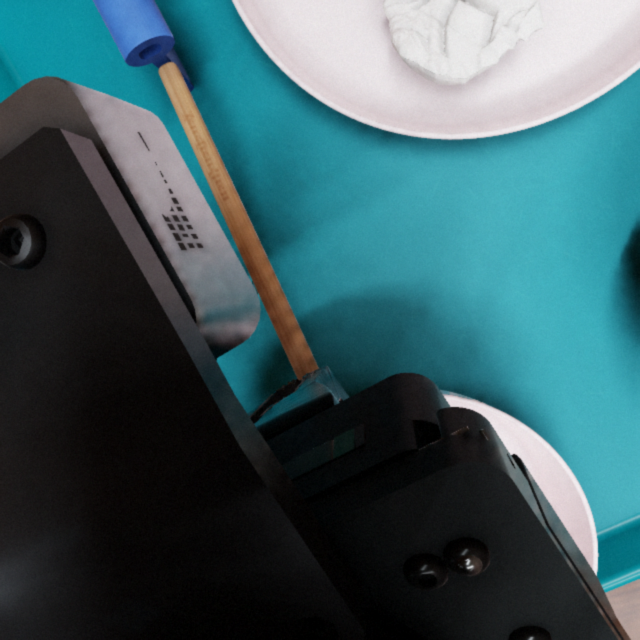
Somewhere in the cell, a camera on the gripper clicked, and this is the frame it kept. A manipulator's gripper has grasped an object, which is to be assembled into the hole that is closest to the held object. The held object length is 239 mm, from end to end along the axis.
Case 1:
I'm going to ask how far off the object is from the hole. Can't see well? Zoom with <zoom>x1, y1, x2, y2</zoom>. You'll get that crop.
<zoom>100, 20, 210, 130</zoom>
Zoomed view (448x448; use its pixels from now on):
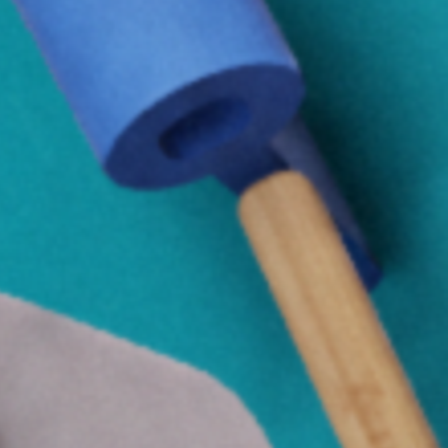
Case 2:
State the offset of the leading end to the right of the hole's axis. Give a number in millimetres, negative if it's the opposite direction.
2.4
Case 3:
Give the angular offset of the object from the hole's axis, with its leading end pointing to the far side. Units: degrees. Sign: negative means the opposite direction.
17.9
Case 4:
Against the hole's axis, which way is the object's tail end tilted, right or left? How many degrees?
Left, 2.7°
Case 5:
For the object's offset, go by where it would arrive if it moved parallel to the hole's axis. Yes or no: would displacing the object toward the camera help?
Yes
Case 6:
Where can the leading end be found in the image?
(275,197)
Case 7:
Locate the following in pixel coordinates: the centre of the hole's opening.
(206,128)
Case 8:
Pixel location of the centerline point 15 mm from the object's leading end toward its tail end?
(339,336)
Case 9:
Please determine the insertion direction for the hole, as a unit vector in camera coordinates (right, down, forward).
[-0.46, -0.88, -0.07]
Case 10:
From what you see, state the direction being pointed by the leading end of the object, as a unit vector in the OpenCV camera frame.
[-0.42, -0.88, 0.24]
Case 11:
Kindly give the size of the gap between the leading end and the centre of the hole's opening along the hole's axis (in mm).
3.4 mm
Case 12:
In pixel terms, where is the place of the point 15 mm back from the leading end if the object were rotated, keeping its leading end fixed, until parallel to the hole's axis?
(359,356)
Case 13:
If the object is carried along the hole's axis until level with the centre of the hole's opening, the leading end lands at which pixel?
(256,160)
